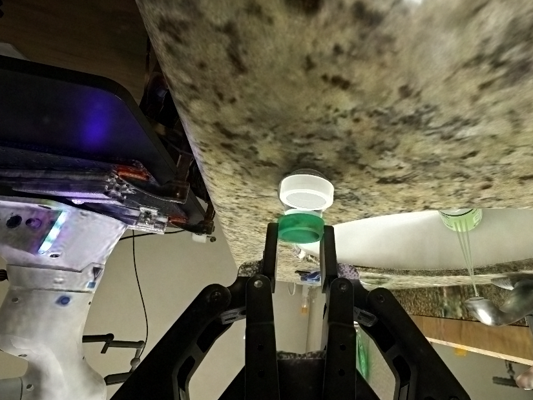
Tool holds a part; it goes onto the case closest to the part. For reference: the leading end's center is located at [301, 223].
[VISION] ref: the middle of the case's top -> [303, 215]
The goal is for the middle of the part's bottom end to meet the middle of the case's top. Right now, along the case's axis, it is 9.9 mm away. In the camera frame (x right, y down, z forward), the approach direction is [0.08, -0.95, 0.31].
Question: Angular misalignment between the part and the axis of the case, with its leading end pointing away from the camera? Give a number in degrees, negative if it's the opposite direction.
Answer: 6
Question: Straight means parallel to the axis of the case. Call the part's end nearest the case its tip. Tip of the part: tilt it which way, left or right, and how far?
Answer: 4° to the right
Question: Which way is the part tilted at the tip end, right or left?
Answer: Left
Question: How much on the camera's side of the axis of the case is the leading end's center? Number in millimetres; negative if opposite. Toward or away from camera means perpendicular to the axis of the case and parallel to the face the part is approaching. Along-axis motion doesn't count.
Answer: 12
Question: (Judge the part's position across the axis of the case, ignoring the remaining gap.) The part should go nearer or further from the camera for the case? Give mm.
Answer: Further, 12 mm.
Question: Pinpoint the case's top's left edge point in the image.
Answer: [283, 212]
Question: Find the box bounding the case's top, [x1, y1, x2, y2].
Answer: [283, 208, 321, 221]
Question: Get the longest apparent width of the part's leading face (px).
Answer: 48
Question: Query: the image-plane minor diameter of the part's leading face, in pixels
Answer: 19
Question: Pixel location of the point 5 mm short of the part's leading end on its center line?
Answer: [300, 230]
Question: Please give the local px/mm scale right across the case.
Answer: 1.4
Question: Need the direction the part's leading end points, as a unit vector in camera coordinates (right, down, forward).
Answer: [0.00, -0.91, 0.40]
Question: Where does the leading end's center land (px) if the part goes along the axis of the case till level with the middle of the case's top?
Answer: [302, 208]
